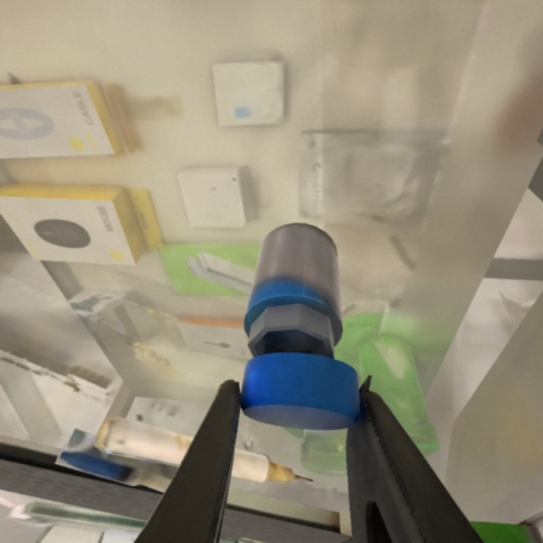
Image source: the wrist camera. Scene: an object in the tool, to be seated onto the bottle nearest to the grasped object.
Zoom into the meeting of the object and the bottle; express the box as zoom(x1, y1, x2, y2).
zoom(200, 280, 420, 500)
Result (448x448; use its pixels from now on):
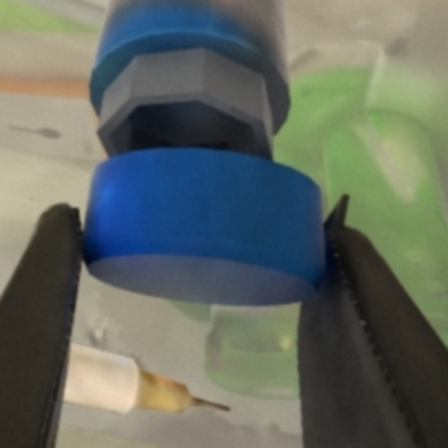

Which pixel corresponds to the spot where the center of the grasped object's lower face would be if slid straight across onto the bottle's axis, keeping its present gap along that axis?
(182, 176)

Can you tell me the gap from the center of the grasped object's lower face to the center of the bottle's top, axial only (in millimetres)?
4 mm

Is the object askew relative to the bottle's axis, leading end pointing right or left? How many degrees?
0°

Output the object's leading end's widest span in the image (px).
232 px

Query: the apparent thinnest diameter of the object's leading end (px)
73 px

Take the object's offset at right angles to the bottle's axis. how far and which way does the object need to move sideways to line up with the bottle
3 mm left

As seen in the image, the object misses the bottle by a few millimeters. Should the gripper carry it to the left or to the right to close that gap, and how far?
To the left, 3 mm

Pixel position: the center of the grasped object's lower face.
(204, 190)

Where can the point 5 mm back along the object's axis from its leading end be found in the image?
(201, 235)

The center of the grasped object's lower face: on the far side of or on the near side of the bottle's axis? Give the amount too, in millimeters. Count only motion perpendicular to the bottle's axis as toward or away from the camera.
Far side, 2 mm

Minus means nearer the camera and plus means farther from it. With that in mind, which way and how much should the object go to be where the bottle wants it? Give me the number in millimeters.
-2 mm

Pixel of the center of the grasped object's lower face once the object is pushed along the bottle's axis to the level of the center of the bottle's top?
(205, 162)

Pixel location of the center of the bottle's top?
(184, 148)

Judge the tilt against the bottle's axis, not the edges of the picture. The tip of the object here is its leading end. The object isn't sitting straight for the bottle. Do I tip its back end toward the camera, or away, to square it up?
Toward

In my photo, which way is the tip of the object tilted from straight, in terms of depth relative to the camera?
Toward the camera
